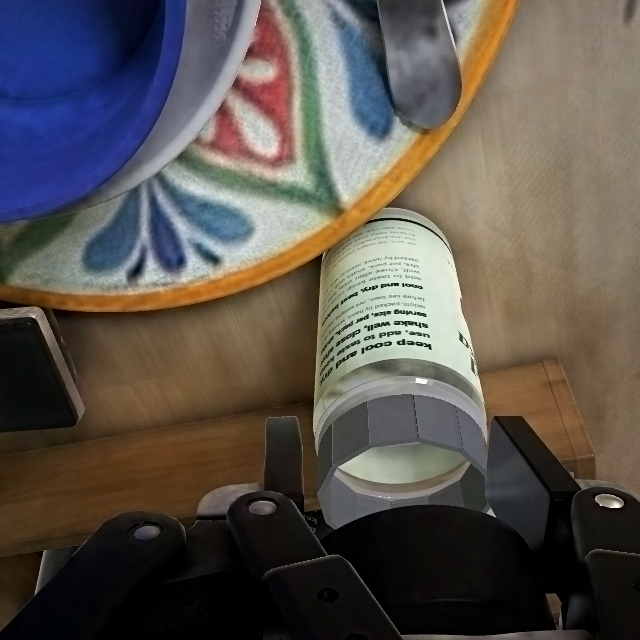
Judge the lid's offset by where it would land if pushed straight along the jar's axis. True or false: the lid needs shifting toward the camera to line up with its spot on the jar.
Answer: False

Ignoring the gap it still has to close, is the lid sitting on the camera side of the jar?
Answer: Yes

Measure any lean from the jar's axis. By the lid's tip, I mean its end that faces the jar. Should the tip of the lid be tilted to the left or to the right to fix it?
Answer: The tip should be tilted to the right.

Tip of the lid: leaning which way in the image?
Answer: Left

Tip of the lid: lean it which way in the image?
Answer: Right
